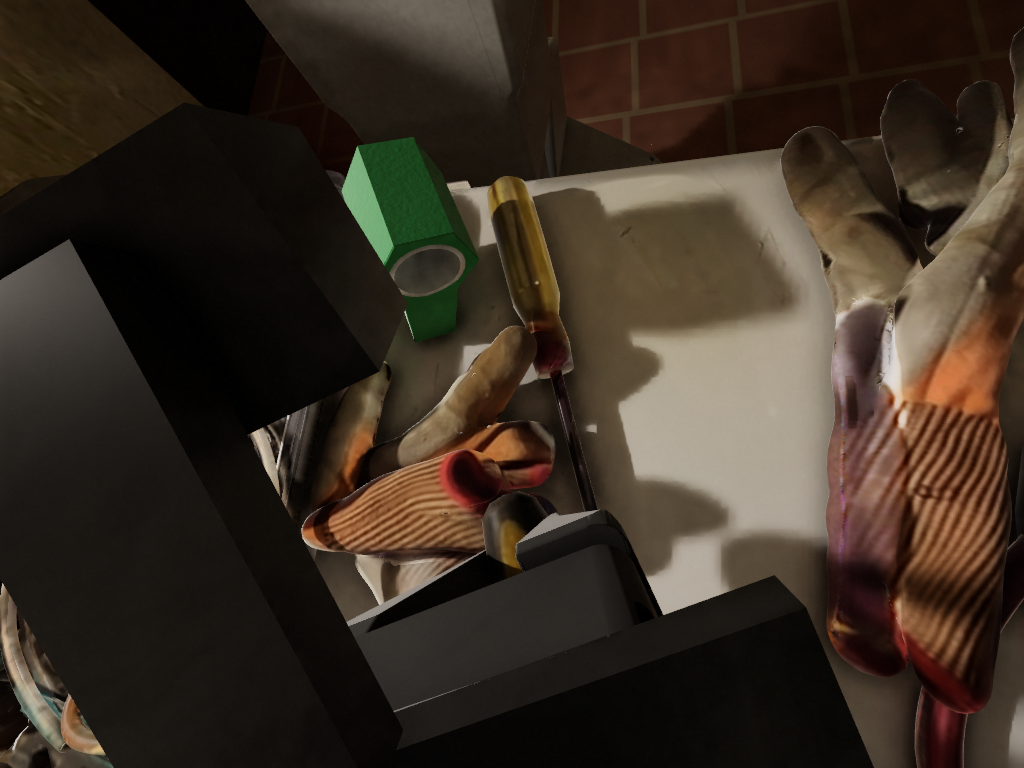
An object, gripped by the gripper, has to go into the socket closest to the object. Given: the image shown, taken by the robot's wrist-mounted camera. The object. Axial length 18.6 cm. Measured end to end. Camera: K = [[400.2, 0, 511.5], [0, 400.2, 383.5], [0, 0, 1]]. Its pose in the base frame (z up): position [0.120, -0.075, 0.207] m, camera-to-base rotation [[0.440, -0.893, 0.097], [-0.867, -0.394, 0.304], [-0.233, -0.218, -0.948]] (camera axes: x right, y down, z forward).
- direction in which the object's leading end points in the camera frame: [-0.38, -0.87, 0.30]
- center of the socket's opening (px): x=428, y=272
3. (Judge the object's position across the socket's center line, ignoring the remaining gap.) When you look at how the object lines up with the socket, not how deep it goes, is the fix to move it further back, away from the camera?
No
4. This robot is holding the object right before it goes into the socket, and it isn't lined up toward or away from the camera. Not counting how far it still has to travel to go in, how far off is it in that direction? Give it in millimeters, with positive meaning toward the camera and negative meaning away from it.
-5.5 mm
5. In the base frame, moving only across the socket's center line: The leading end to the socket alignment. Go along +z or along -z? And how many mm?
+z, 4.5 mm
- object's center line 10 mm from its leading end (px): x=513, y=521
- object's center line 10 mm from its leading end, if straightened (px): x=513, y=521
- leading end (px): x=503, y=495
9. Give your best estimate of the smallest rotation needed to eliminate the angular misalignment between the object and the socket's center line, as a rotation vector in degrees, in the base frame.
[0, 0, -1]
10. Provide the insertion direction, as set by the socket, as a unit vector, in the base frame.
[0.65, 0.76, 0.00]
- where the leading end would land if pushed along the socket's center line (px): x=423, y=282
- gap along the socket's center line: 99.1 mm
